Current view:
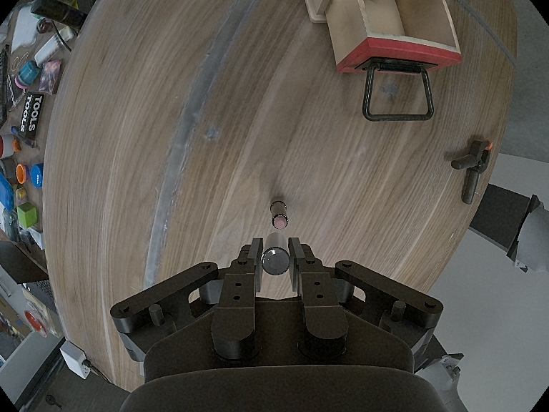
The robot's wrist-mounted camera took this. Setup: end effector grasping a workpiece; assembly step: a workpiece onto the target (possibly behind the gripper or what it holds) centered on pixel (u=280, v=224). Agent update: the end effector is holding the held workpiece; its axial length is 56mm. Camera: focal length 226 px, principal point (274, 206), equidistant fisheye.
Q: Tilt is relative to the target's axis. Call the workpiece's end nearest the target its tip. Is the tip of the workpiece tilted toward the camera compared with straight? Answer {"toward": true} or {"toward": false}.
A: {"toward": false}

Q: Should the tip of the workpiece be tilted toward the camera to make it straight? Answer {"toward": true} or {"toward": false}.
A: {"toward": true}

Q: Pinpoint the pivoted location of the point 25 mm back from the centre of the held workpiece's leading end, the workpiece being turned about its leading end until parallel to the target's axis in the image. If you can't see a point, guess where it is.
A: (277, 258)

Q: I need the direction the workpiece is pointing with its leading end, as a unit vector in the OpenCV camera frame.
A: [0.01, -0.04, 1.00]

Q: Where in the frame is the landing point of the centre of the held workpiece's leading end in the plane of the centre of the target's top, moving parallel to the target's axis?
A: (275, 231)

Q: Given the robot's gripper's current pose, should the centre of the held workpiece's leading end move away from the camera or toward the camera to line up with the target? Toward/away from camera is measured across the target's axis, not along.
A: Toward

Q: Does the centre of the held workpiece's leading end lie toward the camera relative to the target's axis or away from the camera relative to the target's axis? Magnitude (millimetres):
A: 6.4 mm away

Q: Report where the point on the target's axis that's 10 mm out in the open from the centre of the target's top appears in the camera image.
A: (281, 228)

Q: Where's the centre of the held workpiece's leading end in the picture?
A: (276, 243)

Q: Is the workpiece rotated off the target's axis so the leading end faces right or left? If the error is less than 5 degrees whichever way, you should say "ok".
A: ok

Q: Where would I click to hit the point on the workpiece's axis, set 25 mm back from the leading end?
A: (276, 249)
